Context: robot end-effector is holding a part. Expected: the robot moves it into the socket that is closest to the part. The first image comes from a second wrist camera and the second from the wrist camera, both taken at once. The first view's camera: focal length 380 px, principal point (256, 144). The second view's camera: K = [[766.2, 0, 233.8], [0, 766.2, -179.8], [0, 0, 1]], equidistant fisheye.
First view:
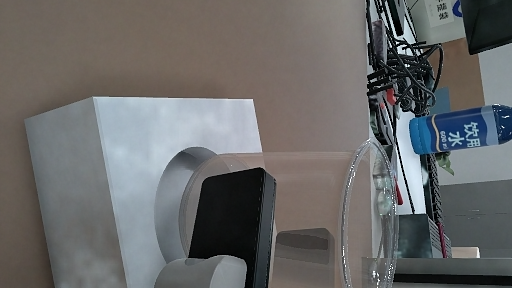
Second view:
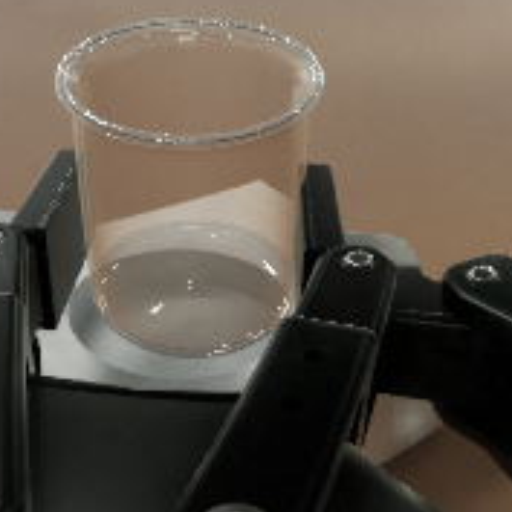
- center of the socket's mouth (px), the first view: (204, 213)
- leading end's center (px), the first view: (216, 214)
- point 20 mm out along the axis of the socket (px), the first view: (250, 209)
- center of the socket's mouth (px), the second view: (179, 307)
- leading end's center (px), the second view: (194, 294)
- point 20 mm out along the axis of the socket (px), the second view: (177, 235)
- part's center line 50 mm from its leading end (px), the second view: (189, 108)
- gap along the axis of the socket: 3 mm
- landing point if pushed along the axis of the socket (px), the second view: (194, 305)
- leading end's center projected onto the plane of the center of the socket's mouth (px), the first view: (209, 214)
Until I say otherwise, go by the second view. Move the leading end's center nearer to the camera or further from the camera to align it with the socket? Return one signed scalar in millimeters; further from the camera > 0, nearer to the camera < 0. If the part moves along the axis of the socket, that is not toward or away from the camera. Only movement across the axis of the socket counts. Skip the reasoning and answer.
0
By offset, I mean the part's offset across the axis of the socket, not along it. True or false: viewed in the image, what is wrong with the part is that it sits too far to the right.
True
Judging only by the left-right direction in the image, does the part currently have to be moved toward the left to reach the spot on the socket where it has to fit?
Yes
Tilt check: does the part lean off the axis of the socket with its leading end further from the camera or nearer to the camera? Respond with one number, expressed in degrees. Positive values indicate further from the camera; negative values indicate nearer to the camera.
8
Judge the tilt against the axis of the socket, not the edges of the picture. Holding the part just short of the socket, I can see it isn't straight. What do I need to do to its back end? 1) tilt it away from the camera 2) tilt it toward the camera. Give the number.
1
